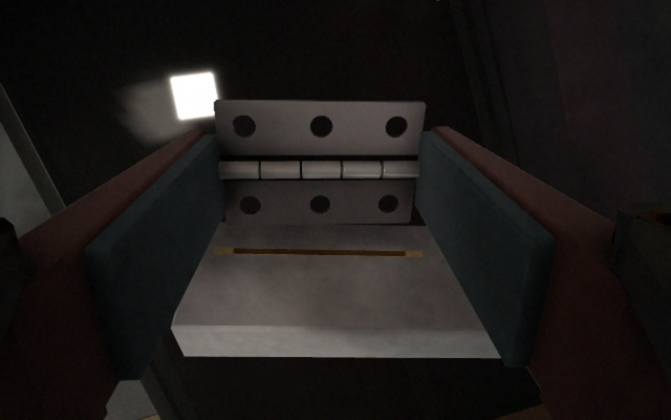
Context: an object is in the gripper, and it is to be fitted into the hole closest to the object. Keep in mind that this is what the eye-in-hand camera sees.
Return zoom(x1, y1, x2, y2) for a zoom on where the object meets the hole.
zoom(190, 0, 510, 320)
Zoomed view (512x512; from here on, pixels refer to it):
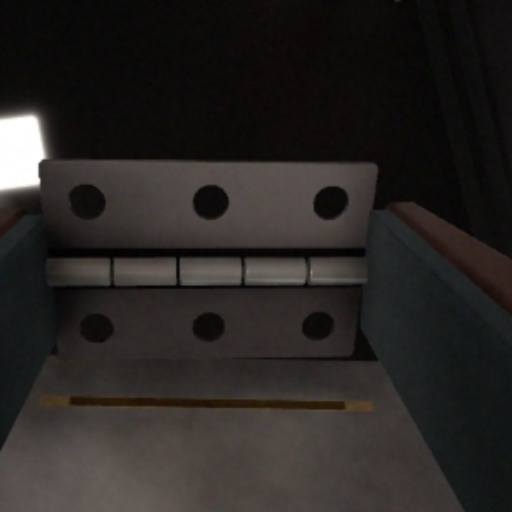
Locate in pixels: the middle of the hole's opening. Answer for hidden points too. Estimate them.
x=208, y=403
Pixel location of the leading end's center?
x=208, y=357
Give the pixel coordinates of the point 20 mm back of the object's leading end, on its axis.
x=210, y=245
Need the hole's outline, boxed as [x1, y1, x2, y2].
[68, 396, 346, 409]
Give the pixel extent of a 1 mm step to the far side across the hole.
4.4
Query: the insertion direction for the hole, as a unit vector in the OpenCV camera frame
[-0.04, 0.69, 0.73]
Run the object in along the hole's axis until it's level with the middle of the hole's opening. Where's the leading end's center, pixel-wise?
x=207, y=402
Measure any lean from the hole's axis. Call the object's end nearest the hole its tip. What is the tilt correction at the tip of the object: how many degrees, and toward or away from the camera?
17.0° away from the camera
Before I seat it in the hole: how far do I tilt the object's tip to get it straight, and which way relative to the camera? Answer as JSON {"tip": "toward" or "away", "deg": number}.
{"tip": "away", "deg": 17.0}
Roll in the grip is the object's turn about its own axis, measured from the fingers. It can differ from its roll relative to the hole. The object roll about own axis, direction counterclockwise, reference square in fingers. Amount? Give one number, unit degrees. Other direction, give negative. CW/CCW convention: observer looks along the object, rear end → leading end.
2.3
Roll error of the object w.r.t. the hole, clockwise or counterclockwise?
counterclockwise
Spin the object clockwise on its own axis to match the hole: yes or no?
yes
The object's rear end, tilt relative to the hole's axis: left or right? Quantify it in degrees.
0.6° left
